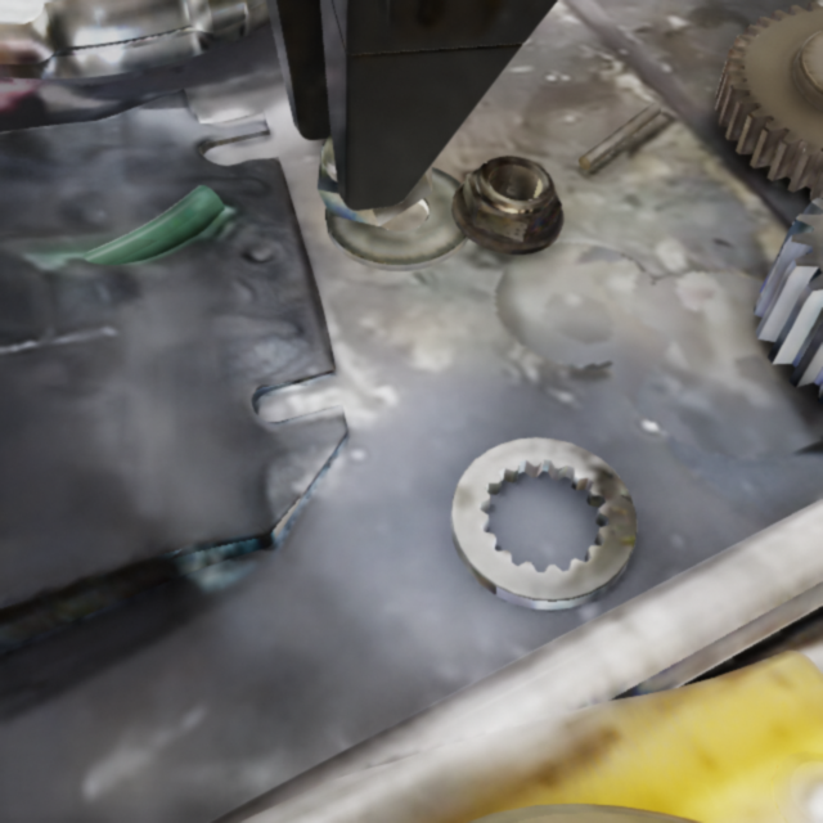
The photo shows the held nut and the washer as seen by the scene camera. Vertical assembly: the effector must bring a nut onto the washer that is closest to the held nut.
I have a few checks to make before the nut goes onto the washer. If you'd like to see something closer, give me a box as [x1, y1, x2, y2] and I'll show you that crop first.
[250, 20, 530, 300]
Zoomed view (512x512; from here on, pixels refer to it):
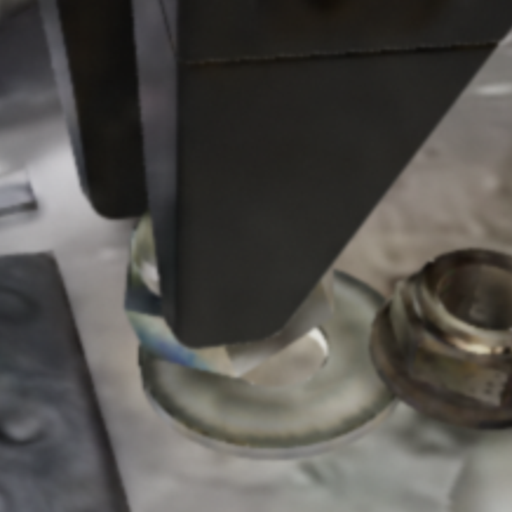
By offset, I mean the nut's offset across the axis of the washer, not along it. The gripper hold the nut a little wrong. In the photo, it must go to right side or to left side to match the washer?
Right side
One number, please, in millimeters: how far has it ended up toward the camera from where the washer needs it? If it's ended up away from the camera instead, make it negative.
-1 mm
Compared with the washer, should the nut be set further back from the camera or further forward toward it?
Further forward
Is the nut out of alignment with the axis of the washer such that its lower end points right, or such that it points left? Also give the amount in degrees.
Right, 16 degrees
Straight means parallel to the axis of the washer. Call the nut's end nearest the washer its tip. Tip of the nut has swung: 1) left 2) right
2
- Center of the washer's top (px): (274, 347)
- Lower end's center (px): (240, 297)
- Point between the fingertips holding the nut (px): (193, 278)
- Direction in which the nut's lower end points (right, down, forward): [0.28, 0.54, 0.80]
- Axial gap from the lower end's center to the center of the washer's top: 6 mm
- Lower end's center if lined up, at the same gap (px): (273, 300)
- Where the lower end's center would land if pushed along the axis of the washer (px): (242, 344)
